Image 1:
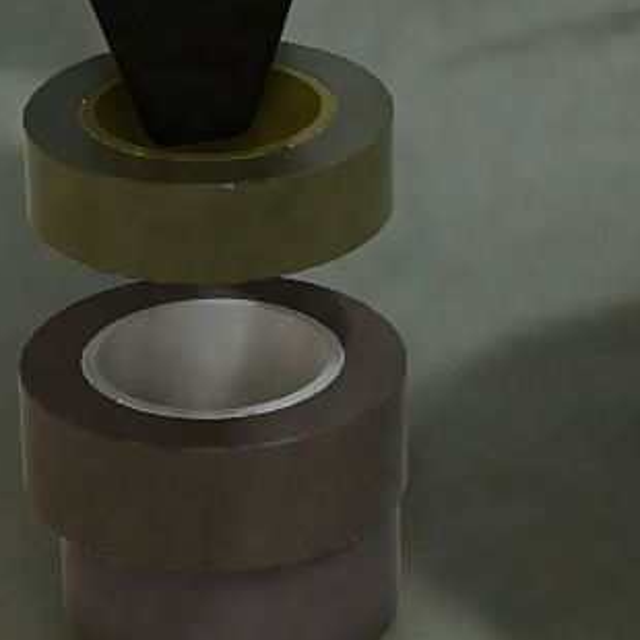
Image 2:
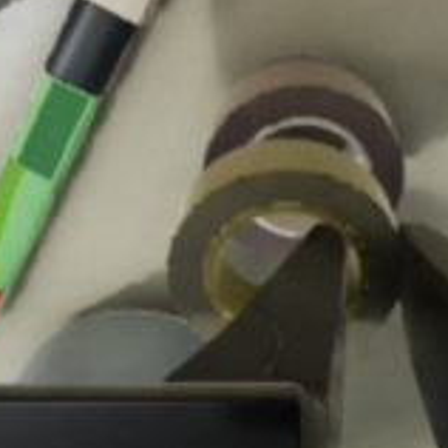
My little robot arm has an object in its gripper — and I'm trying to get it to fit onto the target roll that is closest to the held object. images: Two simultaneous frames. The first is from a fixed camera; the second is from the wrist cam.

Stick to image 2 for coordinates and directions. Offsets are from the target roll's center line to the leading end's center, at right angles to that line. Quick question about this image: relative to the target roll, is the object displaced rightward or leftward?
It's displaced leftward.

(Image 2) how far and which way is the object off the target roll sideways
3.8 mm left
